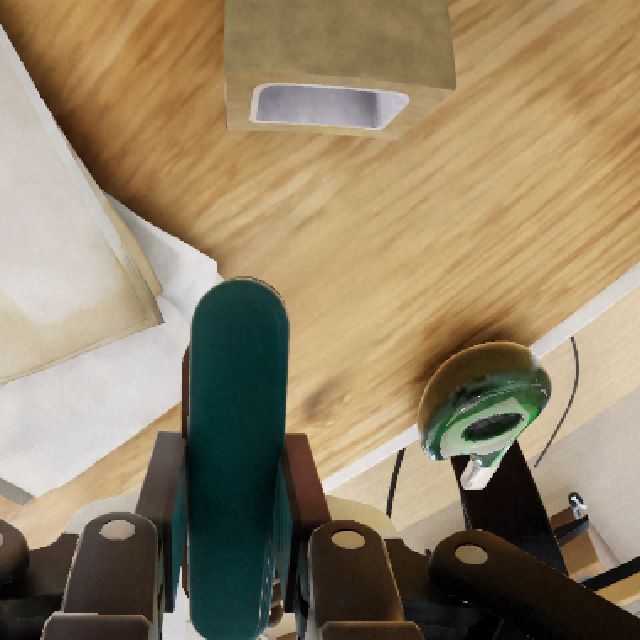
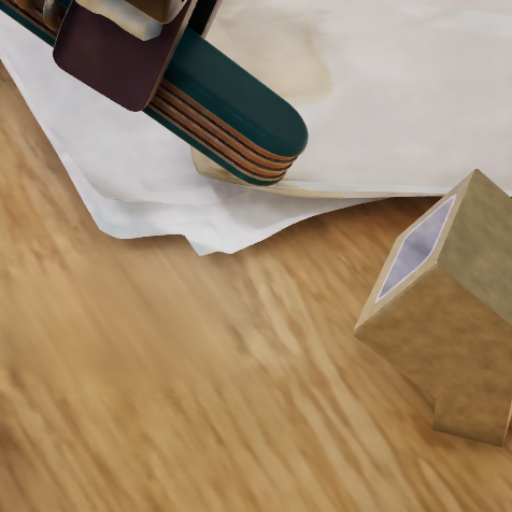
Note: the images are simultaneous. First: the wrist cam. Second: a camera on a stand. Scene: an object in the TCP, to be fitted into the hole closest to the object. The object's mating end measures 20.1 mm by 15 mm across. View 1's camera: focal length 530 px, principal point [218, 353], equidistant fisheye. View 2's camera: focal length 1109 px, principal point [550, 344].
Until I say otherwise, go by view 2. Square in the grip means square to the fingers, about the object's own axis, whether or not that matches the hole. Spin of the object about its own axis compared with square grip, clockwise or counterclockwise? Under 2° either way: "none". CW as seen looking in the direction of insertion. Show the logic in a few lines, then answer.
Across its leading end, its midline runs from [280, 181] to [310, 142]
Square in the fingers, that would run from [281, 179] to [309, 144]
So it's rolled about 5° counterclockwise
So: counterclockwise
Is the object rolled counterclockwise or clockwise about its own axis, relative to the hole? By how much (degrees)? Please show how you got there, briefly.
Across its leading end, its midline runs from [280, 181] to [310, 142]
Matched to the hole, that would run from [281, 179] to [309, 144]
So it's rolled about 5° counterclockwise
So: 5° counterclockwise
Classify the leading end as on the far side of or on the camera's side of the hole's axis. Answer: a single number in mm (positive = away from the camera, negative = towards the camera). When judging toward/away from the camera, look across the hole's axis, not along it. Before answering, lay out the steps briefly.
View 2: leading end at [295, 162], hole at [416, 246]
View 1: leading end at [242, 277], hole at [326, 107]
Let g be the gap along the axis, d the offset away from view 2's camera, and s the offset downward in view 2
s ≈ 2.8 mm
In view 2 it looks 35.8 mm out along the axis: 0.98 g + 0.22 d = 35.8
In view 1 it looks -17.3 mm across the axis (right is positive): -0.87 d + 0.49 s = -17.3
Solving: g = 31.7 mm, d = 21.5 mm
So: 21.5
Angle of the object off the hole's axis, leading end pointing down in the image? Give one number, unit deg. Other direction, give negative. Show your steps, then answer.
Leading end at [295, 162]
30 mm back along its center line: [188, 85]
If it were straight, that would be at [192, 79]
The difference has a component of 7.2 px down in the image
At about 4.24 px/mm, that's 7.2 / 4.24 = 1.7 mm
Its tail end leans asin(1.7 / 30) = 3° that way, so its leading end points up in the image
So: -3
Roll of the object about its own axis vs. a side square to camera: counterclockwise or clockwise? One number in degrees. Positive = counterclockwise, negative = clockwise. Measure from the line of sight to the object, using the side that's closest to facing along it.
-35
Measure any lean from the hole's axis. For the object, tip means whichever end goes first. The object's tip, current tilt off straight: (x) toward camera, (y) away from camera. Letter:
x
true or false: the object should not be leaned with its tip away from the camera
false
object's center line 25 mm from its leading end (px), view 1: [240, 394]
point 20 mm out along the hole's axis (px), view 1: [327, 211]
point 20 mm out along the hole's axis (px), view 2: [350, 192]
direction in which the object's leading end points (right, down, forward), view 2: [0.77, 0.56, 0.32]
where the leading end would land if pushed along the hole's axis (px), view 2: [395, 243]
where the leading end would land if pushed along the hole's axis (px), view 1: [244, 128]
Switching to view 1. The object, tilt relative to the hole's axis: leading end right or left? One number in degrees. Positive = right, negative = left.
0
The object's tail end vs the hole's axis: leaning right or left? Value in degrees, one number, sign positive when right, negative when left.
0
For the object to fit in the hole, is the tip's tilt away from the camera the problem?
No
